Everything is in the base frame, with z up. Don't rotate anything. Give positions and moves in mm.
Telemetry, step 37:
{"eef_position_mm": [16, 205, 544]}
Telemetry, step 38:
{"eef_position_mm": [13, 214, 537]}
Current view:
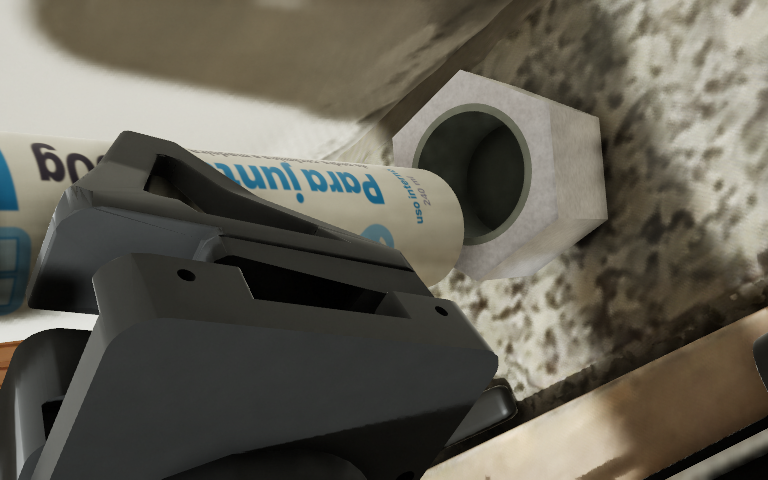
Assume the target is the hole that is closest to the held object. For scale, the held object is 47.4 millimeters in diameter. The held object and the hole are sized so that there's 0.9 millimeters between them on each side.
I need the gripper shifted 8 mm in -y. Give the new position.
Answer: [13, 206, 537]
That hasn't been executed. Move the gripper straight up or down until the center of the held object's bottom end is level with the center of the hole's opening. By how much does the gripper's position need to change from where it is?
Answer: [0, 0, -12]
